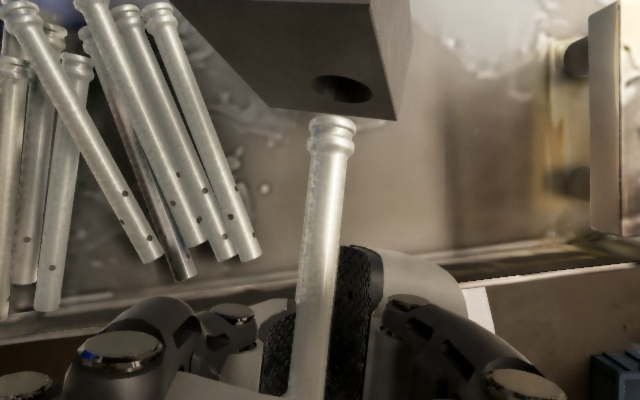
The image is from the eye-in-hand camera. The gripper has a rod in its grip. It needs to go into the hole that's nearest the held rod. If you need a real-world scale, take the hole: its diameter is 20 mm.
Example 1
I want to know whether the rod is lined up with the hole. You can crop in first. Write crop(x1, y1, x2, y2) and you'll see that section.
crop(190, 40, 490, 340)
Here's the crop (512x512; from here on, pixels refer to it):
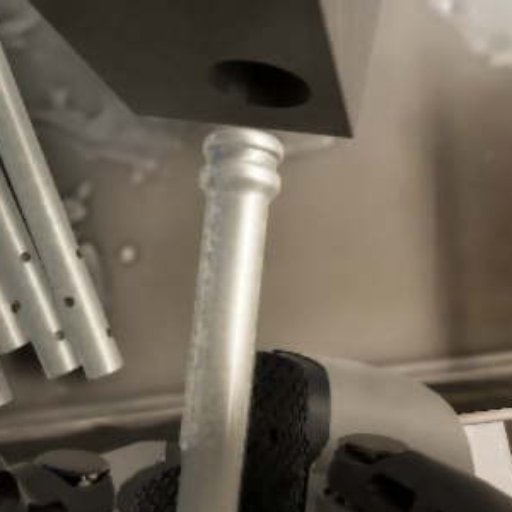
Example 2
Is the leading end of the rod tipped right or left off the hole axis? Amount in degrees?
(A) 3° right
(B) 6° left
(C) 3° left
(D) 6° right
B
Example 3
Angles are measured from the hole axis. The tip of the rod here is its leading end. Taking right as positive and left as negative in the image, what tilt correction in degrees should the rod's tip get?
6°
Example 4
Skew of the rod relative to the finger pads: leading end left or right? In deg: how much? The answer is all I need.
1° right
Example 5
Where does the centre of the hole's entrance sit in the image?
(258, 85)
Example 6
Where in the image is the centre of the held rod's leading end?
(244, 141)
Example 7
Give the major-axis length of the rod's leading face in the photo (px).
81
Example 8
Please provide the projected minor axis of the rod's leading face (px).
26
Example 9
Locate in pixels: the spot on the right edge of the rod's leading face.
(284, 145)
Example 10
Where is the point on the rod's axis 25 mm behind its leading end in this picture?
(229, 274)
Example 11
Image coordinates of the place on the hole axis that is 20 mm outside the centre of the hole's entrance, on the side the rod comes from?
(236, 187)
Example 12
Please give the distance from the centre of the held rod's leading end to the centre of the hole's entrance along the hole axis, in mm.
11.3
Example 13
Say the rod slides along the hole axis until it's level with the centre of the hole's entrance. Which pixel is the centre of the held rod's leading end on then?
(256, 83)
